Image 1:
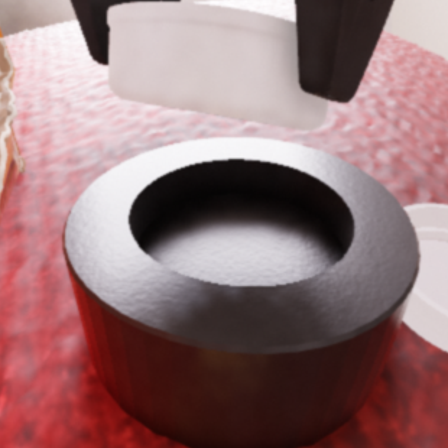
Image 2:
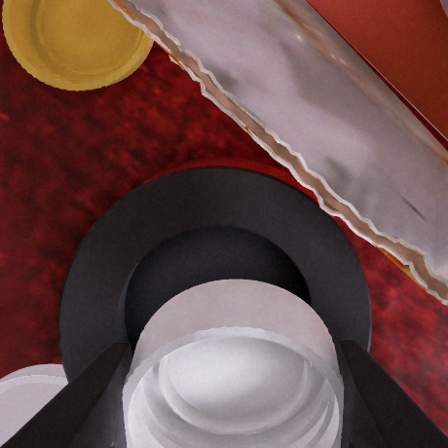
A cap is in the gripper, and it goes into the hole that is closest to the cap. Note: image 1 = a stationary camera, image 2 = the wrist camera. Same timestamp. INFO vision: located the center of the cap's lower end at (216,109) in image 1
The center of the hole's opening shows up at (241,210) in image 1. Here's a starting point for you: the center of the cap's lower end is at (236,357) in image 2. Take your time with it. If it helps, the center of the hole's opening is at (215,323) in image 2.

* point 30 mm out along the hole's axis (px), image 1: (232,29)
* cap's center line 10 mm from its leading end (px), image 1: (222,47)
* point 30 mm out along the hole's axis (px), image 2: (204,388)
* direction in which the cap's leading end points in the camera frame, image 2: [-0.03, -0.34, 0.94]
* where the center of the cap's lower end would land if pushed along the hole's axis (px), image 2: (238,325)
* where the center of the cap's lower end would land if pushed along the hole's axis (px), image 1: (221,201)

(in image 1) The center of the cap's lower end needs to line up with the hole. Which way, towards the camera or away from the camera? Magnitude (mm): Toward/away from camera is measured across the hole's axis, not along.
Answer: 2.6 mm towards

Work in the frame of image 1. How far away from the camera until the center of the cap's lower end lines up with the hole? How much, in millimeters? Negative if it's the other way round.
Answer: -2.6

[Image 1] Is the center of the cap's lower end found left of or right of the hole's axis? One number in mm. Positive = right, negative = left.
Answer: -3.5

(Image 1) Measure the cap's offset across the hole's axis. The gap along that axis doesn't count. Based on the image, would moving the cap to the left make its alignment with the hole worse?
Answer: Yes

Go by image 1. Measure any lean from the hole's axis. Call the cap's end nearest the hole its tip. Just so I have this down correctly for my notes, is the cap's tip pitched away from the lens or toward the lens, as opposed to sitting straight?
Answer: Toward

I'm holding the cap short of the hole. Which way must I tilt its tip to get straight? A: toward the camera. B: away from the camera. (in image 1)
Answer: B

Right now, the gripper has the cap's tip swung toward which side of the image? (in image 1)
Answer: Left

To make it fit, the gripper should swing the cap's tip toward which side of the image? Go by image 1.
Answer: Right
